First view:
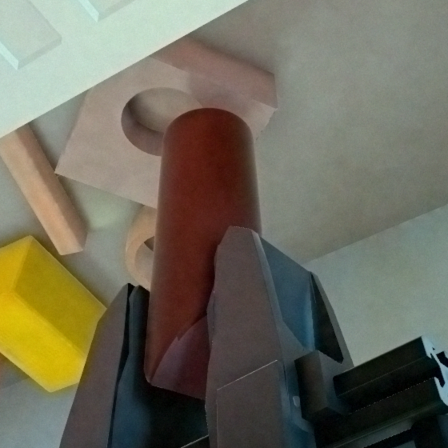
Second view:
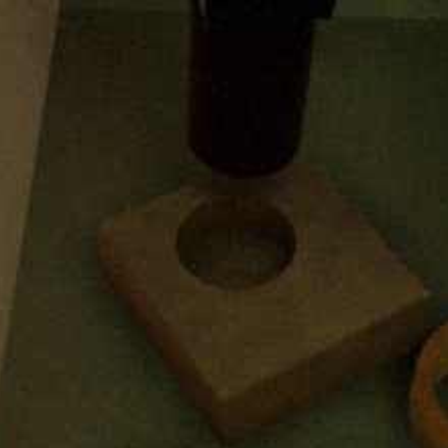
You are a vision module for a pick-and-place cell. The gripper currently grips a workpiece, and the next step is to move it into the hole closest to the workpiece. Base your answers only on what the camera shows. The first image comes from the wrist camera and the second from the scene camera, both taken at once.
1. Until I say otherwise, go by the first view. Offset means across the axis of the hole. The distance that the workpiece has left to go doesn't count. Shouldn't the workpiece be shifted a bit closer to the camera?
No

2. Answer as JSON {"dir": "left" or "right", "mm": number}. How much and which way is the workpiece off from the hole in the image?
{"dir": "right", "mm": 14.2}

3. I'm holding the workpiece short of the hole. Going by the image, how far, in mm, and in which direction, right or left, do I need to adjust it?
14.2 mm, left

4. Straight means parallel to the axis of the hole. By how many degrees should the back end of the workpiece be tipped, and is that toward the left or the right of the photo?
2°, toward the left.

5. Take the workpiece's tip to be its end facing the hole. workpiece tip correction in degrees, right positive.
2

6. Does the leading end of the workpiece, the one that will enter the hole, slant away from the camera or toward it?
toward

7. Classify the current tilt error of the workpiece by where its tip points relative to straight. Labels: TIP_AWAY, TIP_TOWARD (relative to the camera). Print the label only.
TIP_TOWARD
